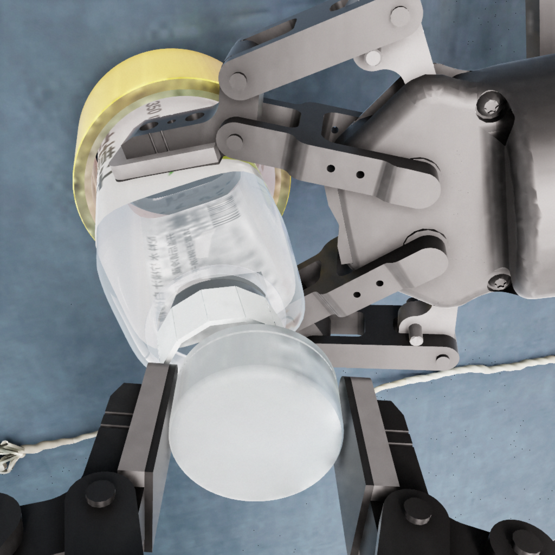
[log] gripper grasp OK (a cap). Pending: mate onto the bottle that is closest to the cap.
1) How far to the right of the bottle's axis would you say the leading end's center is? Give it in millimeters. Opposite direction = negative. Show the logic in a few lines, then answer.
Leading end at (256, 391), bottle at (229, 373)
Gap along the axis ≈ 5.9 mm
Pushed straight on, it lands at (252, 376)
Its miss has a component of 21.6 px to the right
Scale that way ≈ 3.9 px/mm
Offset = 21.6 / 3.9 = 5.5 mm
Answer: +5.5

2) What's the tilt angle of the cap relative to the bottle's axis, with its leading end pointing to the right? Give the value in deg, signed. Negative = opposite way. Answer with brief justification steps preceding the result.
Leading end at (256, 391)
10 mm back along its center line: (256, 417)
If it were straight, that would be at (264, 418)
The difference has a component of 7.7 px to the left
At about 4.22 px/mm, that's 7.7 / 4.22 = 1.8 mm
Its back end leans asin(1.8 / 10) = 10° that way, so its leading end points to the right
Answer: +10

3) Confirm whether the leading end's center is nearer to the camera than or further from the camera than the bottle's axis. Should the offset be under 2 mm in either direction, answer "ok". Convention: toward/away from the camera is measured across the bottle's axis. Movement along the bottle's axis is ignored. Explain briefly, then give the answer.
Leading end at (256, 391), bottle at (229, 373)
Gap along the axis ≈ 5.9 mm
Pushed straight on, it lands at (252, 376)
Its miss has a component of 9.0 px further from the camera
Scale that way ≈ 2.97 px/mm
Offset = 9.0 / 2.97 = 3.0 mm
Answer: further

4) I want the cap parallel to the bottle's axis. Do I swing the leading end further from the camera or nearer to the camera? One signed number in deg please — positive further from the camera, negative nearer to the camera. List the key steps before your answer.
Leading end at (256, 391)
10 mm back along its center line: (256, 417)
If it were straight, that would be at (264, 418)
The difference has a component of 2.5 px nearer to the camera
At about 3.04 px/mm, that's 2.5 / 3.04 = 0.8 mm
Its back end leans asin(0.8 / 10) = 5° that way, so its leading end points further from the camera
Answer: -5
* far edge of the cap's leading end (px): (271, 450)
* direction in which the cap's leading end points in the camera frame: [-0.03, -0.48, 0.88]
